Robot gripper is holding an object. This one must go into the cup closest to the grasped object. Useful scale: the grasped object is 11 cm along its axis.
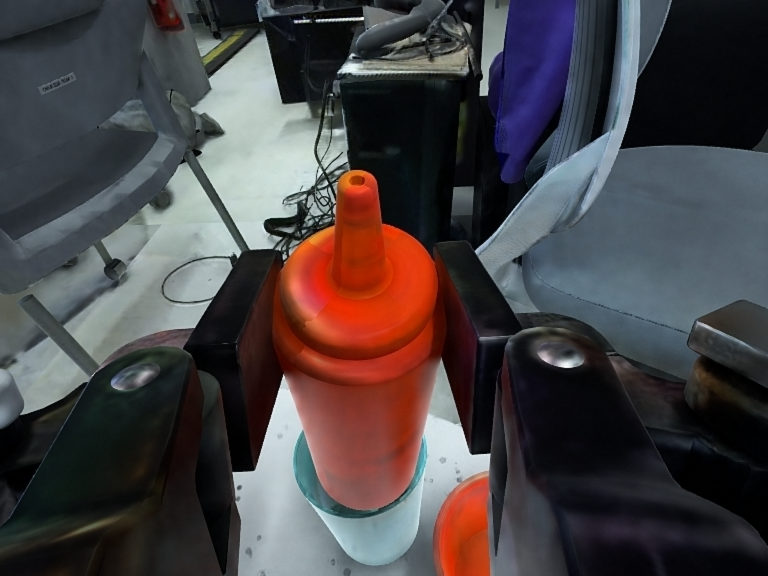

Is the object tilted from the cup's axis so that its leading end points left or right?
left

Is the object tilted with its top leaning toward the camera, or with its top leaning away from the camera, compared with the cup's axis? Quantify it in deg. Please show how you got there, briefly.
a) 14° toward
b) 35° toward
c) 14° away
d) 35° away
If it were straight, the object would be seen about 29° from end-on
It's seen about 15° from end-on
Its top leans 29 - 15 = 14° toward the camera, so its leading end points away from the camera
Final answer: a

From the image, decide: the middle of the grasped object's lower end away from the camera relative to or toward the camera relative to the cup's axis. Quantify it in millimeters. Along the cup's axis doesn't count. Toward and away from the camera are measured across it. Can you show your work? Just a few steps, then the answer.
Leading end at (366, 454), cup at (359, 449)
Gap along the axis ≈ 9.9 mm
Pushed straight in, it lands at (369, 469)
Its miss has a component of 21.2 px toward the camera
Scale that way ≈ 2.63 px/mm
Offset = 21.2 / 2.63 = 8.1 mm
Final answer: 8.1 mm toward

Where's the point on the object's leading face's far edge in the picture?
(355, 406)

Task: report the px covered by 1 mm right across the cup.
2.8

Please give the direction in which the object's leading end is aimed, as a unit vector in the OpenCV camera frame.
[-0.04, 0.58, 0.81]

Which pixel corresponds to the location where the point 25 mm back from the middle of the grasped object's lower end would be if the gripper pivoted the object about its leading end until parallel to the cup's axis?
(356, 413)
